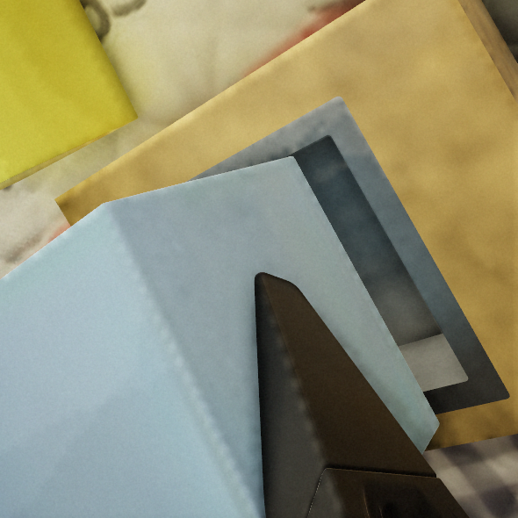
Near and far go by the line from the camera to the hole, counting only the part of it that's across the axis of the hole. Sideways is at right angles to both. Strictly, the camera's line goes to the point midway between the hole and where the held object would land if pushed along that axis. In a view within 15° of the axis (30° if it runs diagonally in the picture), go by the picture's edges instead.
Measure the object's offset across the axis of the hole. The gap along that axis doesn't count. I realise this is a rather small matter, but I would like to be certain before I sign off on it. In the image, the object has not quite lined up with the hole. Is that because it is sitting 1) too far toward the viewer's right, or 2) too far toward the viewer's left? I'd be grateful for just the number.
2
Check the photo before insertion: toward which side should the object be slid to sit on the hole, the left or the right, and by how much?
The right, 1.2 mm
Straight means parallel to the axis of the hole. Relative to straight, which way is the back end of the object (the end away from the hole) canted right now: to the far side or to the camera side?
Camera side
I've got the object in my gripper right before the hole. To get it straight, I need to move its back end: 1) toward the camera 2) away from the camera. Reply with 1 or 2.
2
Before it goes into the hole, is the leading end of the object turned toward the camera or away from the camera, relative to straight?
away
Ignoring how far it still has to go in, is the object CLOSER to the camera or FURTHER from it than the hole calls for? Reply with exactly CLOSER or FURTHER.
FURTHER
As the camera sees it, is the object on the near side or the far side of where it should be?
the far side
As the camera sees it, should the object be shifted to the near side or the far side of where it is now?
the near side
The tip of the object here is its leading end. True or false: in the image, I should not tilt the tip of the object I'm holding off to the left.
False
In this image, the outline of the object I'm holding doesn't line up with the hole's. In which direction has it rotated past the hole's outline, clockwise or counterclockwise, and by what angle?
Counterclockwise, 5°.
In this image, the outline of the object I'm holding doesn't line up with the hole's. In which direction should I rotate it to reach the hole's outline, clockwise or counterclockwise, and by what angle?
Clockwise, 5°.
